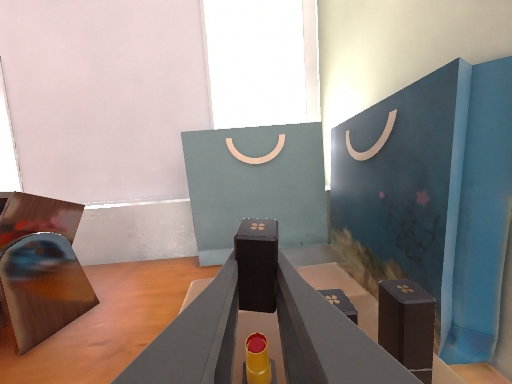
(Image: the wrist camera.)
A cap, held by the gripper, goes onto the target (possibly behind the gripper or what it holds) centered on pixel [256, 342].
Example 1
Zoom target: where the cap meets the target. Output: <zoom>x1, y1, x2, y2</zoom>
<zoom>180, 190, 350, 360</zoom>
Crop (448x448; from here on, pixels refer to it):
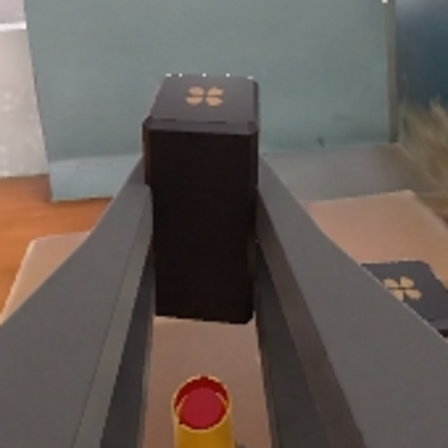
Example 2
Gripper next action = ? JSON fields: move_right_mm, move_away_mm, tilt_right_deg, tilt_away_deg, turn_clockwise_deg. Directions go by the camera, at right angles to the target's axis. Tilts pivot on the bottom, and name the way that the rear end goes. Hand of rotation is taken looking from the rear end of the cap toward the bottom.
{"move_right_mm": -3.2, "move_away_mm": -1.6, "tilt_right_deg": -3, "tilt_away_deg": 11, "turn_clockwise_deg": 0}
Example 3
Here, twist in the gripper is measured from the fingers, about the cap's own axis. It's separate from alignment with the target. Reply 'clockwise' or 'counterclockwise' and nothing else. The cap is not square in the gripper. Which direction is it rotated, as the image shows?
clockwise
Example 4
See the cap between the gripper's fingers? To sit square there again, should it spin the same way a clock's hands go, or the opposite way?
It should spin the opposite way to a clock's hands, by 7.4°.
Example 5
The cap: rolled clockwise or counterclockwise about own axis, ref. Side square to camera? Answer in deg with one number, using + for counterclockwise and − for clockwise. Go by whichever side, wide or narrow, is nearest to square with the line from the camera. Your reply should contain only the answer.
-5.8
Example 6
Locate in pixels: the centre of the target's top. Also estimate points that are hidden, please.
(201, 402)
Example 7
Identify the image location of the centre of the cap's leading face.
(205, 276)
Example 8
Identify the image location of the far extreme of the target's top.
(199, 375)
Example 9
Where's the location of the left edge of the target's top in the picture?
(171, 406)
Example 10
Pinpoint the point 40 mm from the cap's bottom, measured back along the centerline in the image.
(205, 114)
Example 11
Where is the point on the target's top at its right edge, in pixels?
(231, 398)
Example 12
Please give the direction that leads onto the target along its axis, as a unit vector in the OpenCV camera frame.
[0.07, 0.99, 0.12]
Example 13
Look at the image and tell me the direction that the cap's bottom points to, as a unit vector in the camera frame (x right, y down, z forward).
[0.01, 0.95, 0.30]
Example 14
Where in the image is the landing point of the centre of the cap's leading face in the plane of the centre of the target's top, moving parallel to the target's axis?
(214, 393)
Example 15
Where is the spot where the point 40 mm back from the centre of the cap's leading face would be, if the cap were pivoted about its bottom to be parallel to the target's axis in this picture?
(191, 99)
